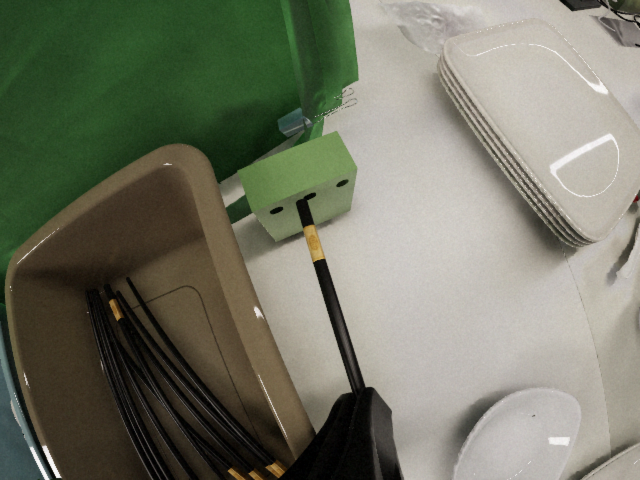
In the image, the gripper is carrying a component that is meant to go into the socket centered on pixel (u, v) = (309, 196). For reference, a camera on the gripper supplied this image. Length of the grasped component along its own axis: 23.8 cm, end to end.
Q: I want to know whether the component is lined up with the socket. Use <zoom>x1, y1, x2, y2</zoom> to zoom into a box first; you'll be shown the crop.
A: <zoom>250, 170, 350, 270</zoom>
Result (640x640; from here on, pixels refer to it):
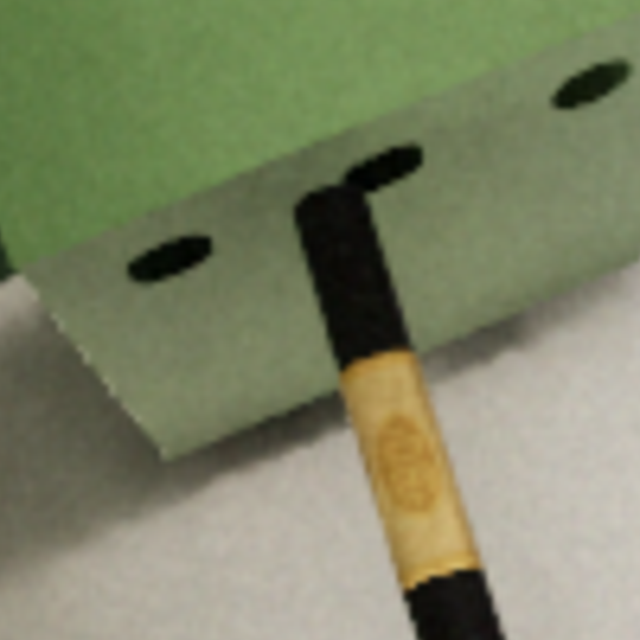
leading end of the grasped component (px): (327,200)
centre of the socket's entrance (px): (382,170)
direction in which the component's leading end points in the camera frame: [-0.28, -0.89, 0.36]
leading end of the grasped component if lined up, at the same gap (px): (399,207)
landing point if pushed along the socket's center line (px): (310,161)

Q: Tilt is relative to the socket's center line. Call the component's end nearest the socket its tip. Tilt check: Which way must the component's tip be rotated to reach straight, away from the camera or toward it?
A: The tip must be rotated 8.3° toward the camera.

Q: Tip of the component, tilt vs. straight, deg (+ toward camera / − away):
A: -8.3°

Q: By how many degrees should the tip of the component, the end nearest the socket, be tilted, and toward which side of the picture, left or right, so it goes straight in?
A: 5.9° to the left

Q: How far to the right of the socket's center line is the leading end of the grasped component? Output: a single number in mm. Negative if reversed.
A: -5.6

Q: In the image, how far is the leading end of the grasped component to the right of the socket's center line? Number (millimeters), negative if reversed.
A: -5.6

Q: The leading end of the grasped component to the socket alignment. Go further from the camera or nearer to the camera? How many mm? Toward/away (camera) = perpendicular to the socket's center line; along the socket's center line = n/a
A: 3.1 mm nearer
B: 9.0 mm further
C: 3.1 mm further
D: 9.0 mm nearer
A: B

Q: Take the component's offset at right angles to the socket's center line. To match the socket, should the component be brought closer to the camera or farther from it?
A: Farther
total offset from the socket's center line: 10.7 mm
